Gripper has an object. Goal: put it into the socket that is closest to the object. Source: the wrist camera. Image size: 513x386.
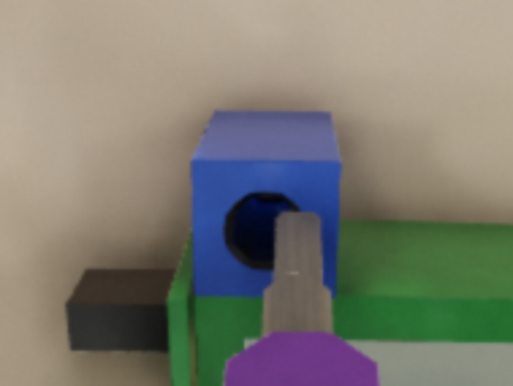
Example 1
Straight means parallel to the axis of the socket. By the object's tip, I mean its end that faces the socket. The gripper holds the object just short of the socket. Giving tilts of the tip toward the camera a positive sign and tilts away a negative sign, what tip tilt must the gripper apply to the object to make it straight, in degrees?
-17°
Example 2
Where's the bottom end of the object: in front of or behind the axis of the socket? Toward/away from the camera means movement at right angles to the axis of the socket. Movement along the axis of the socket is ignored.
in front
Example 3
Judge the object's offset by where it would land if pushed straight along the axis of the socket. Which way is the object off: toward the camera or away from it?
Toward the camera, 3.1 mm.
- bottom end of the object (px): (298, 224)
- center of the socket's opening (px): (265, 231)
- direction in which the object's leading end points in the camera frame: [-0.03, -0.67, 0.74]
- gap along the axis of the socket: 4.2 mm
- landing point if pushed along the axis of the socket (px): (298, 217)
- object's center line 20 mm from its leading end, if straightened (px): (298, 263)
